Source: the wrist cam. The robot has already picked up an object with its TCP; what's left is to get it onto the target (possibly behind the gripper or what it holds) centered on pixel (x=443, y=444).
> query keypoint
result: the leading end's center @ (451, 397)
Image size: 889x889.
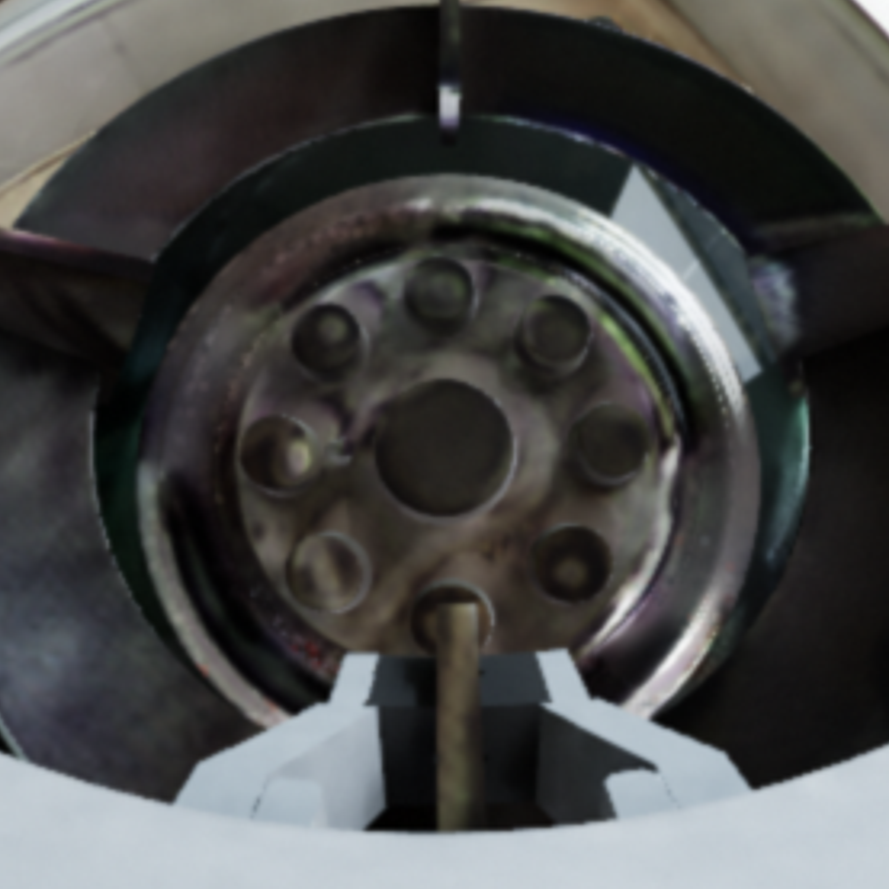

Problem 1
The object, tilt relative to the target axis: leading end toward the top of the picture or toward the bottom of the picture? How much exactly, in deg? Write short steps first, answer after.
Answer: Leading end at (451, 397)
50 mm back along its center line: (451, 277)
If it were straight, that would be at (448, 323)
The difference has a component of 47.8 px toward the top of the picture
At about 5.04 px/mm, that's 47.8 / 5.04 = 9.5 mm
Its rear end leans asin(9.5 / 50) = 11° that way, so its leading end points toward the bottom of the picture
Final answer: Down, 11°
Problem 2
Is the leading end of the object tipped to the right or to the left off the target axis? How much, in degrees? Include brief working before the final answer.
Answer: Leading end at (451, 397)
50 mm back along its center line: (451, 277)
If it were straight, that would be at (448, 323)
The difference has a component of 2.2 px to the right
At about 5.55 px/mm, that's 2.2 / 5.55 = 0.4 mm
Its rear end leans asin(0.4 / 50) = 0° that way
Final answer: 0°
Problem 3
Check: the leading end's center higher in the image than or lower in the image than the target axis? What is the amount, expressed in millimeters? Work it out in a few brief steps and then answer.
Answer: Leading end at (451, 397), target at (443, 444)
Gap along the axis ≈ 22.6 mm
Pushed straight on, it lands at (451, 416)
Its miss has a component of 27.4 px toward the top of the picture
Scale that way ≈ 3.33 px/mm
Offset = 27.4 / 3.33 = 8.2 mm
Final answer: Higher, 8.2 mm
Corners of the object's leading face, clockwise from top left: (71, 395), (448, 121), (827, 388), (459, 861)
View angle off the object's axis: 26°
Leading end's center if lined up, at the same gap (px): (441, 428)
